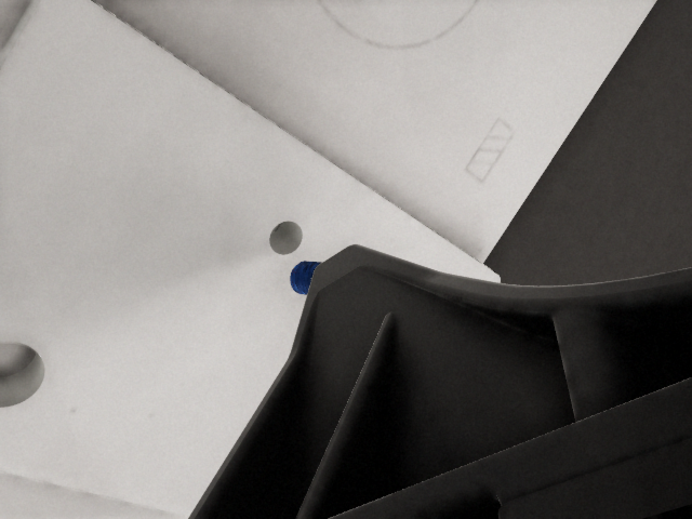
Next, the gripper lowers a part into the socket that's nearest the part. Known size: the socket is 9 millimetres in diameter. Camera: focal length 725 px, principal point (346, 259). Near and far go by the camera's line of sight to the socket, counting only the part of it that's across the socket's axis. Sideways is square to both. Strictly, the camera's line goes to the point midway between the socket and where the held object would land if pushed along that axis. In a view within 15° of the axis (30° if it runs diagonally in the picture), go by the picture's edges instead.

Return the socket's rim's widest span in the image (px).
35 px

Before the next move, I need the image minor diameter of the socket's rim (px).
30 px

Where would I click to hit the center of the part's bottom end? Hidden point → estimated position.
(303, 277)

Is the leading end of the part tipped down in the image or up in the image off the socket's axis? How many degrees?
Down, 20.6°

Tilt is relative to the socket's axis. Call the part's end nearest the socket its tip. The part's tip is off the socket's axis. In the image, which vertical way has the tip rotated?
Down

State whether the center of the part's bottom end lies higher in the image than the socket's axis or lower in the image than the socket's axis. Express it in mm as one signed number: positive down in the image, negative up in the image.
4.4

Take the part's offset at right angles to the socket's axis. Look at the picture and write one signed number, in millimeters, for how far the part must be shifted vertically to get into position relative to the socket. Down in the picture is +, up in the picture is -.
-4.4 mm

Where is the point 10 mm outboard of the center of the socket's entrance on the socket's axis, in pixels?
(302, 252)

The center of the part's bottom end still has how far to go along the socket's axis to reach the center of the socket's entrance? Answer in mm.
15.2 mm

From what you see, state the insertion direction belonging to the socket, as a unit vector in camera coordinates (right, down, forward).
[-0.46, -0.36, 0.81]

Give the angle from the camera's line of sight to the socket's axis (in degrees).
31.1°

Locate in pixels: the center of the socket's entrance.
(286, 238)

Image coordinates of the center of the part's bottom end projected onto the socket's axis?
(311, 259)

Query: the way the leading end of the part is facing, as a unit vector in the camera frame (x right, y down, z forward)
[-0.62, -0.04, 0.78]

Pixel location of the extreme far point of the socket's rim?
(297, 248)

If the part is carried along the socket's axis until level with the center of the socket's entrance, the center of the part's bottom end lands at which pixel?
(279, 255)

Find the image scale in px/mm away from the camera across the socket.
3.3
